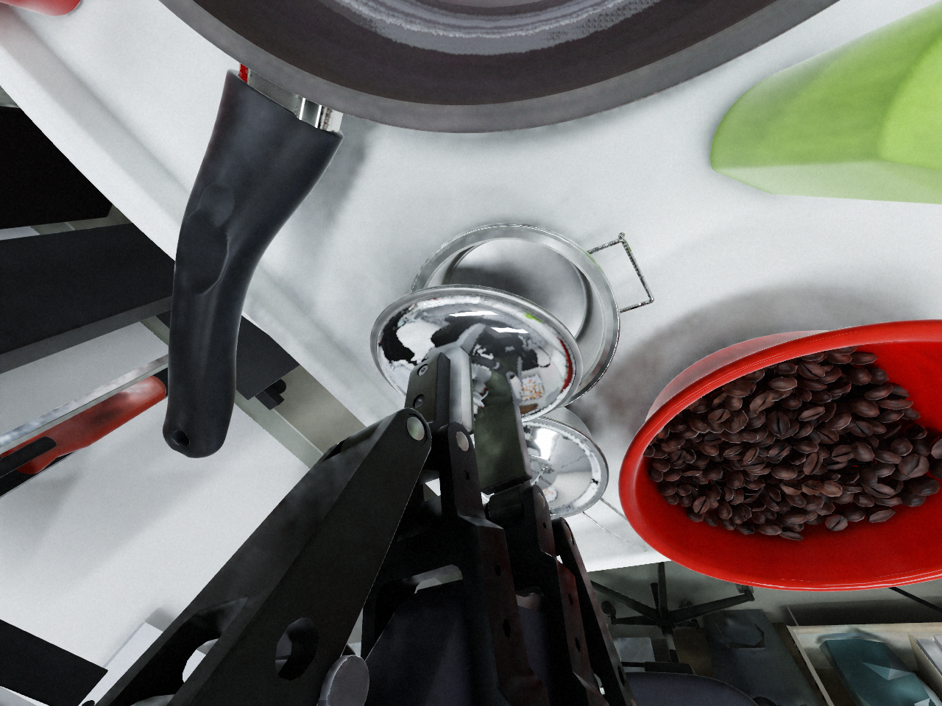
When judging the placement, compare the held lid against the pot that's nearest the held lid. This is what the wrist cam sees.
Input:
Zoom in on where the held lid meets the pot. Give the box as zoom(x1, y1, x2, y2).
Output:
zoom(320, 140, 800, 620)
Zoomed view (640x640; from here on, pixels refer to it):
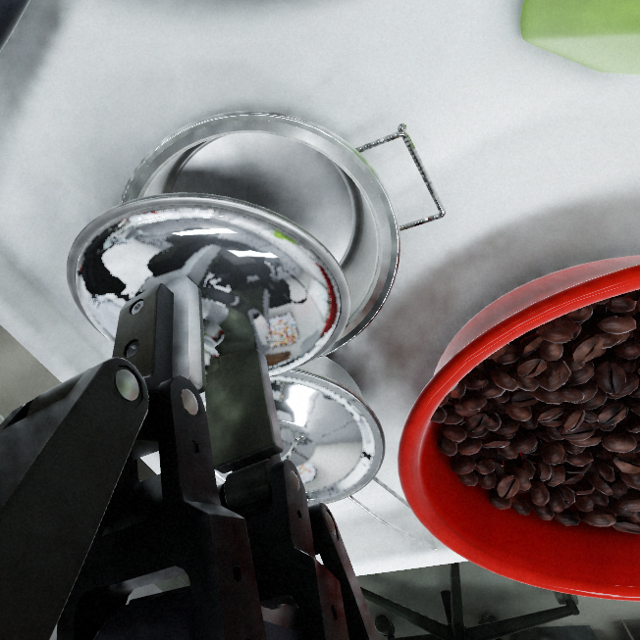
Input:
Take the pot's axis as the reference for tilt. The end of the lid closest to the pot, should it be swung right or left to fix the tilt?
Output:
It should be swung right.
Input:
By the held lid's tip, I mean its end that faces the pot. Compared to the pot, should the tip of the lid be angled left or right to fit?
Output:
Right.
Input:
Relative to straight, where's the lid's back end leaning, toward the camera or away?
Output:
It's leaning away from the camera.
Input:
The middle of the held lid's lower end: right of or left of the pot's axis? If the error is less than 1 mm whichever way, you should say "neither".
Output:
Left
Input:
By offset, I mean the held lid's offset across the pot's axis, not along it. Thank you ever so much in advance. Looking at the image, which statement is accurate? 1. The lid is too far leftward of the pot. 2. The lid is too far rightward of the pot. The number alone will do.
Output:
1
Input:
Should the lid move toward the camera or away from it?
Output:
toward
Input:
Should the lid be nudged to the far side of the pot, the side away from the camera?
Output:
No
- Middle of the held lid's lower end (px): (204, 304)
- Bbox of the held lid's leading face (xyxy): [67, 191, 350, 374]
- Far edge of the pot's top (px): (213, 362)
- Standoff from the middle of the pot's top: 16.9 mm
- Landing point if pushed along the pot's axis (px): (213, 280)
